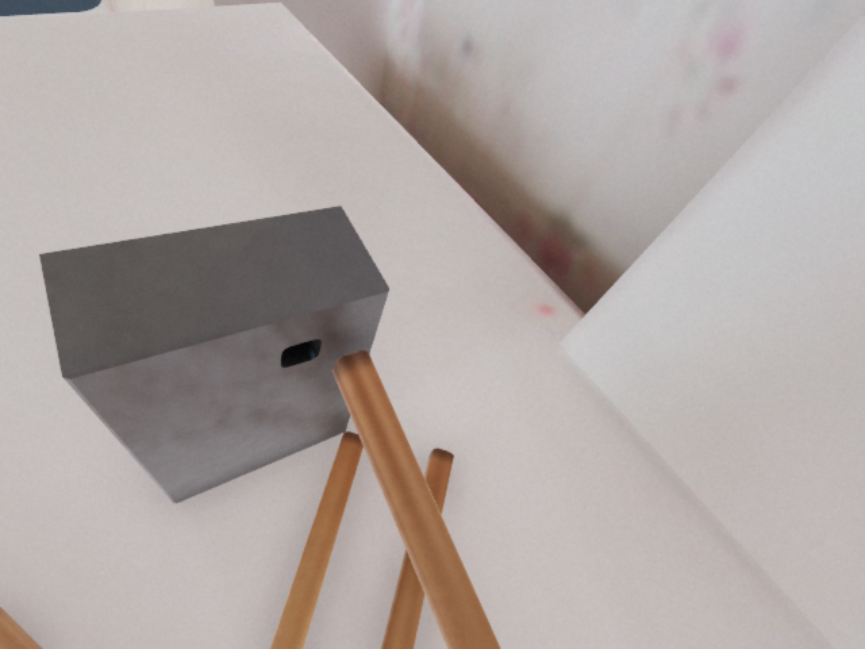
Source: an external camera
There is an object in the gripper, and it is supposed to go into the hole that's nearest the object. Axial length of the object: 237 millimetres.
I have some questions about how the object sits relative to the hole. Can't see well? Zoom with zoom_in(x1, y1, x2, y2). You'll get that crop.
zoom_in(230, 320, 400, 490)
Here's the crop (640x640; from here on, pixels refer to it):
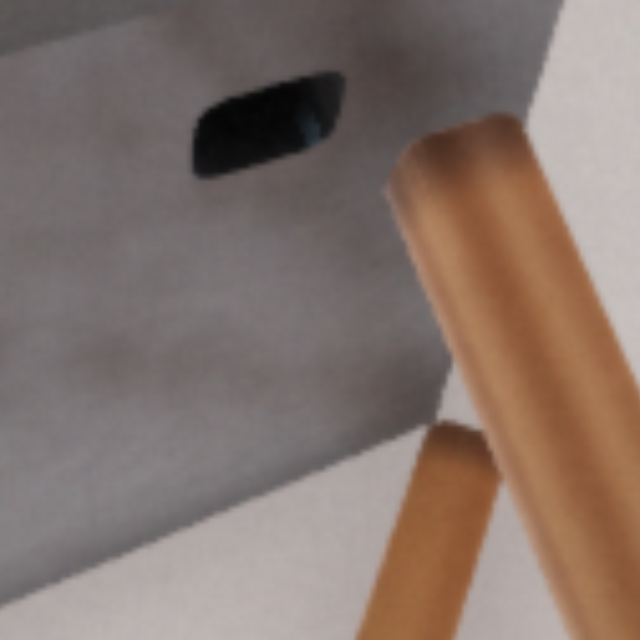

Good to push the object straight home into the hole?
Not yet. Swing the object's tail end 3 deg to the right and 8 deg nearer to the camera, pivoting on its leading end. Move the object 8.3 mm to the left and 4.7 mm nearer to the camera. Then push it straight in.

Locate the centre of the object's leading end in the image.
(447, 144)

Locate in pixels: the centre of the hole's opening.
(268, 125)

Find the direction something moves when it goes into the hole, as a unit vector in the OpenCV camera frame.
[-0.48, -0.79, 0.38]

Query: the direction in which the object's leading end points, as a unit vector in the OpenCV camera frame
[-0.43, -0.86, 0.26]

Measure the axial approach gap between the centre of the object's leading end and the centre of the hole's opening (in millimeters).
3.4

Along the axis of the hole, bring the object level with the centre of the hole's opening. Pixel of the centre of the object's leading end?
(423, 95)
